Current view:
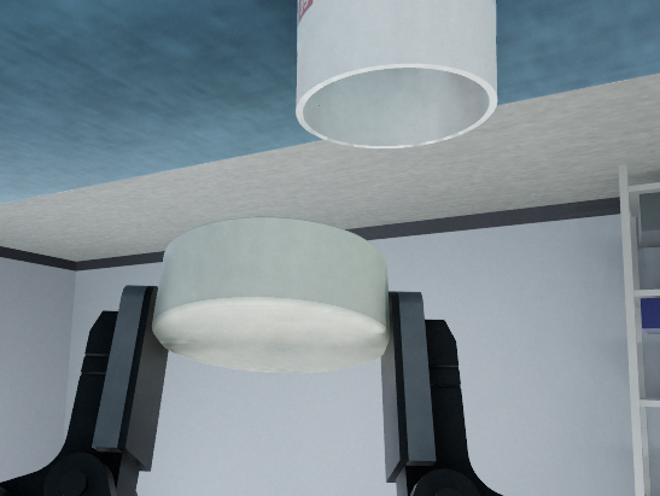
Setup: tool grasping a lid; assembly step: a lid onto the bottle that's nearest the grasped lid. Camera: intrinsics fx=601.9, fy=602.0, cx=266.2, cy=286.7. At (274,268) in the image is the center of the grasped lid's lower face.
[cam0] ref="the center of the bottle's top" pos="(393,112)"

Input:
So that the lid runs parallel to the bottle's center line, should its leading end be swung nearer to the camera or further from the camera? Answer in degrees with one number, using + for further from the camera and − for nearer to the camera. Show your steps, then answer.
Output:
If it were straight, the lid would be seen about 80° from end-on
It's seen about 66° from end-on
Its rear end leans 80 - 66 = 14° nearer to the camera, so its leading end points further from the camera
Final answer: -14
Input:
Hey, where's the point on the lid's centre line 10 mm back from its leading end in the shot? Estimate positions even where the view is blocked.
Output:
(272,307)
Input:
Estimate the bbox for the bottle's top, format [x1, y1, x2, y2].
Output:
[295, 63, 497, 148]
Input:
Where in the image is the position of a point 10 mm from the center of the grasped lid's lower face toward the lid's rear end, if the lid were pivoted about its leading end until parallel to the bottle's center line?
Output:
(273,310)
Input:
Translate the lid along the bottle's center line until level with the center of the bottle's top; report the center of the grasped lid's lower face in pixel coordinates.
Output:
(279,110)
